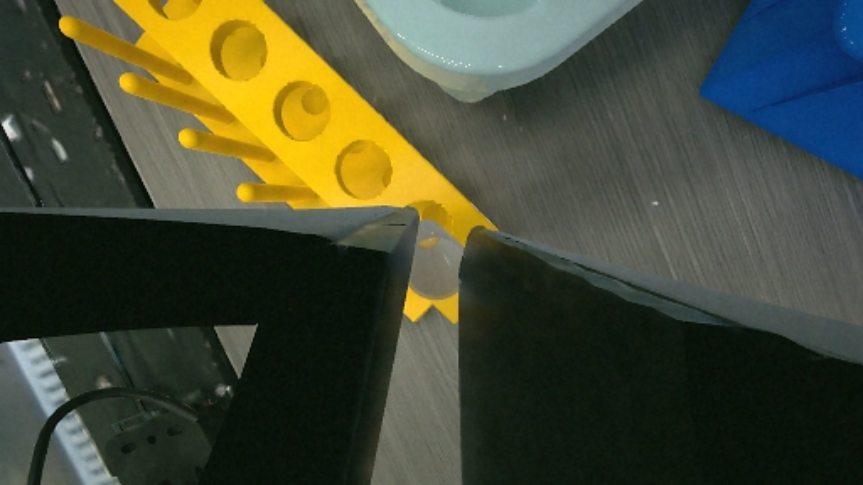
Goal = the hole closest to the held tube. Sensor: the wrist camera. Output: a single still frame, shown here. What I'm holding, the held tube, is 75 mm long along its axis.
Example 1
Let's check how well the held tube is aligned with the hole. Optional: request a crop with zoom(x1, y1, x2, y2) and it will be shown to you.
zoom(340, 140, 510, 310)
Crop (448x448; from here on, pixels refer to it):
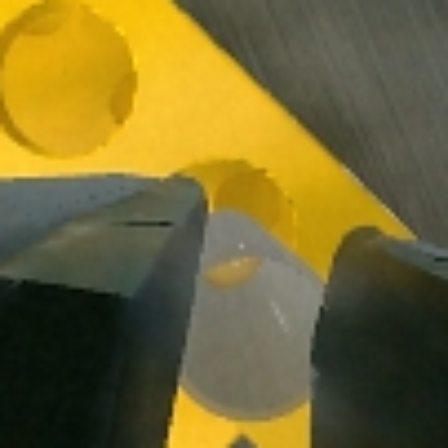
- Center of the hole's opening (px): (221, 234)
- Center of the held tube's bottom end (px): (226, 248)
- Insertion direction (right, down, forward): [0.06, -0.12, 0.99]
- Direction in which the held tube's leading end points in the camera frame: [-0.04, -0.10, 0.99]
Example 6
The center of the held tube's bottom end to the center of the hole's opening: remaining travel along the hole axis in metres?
Unclear from nearly end-on: probably 0.0000 to 0.0080 m. A side view would help.
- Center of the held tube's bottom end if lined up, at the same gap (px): (219, 236)
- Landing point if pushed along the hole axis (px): (227, 246)
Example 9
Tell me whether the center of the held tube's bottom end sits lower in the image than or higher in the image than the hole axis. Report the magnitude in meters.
0.0017 m lower
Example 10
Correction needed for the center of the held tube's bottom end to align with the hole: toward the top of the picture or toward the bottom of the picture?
Up
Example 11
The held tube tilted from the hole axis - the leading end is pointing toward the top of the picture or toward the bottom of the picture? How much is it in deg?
1° down
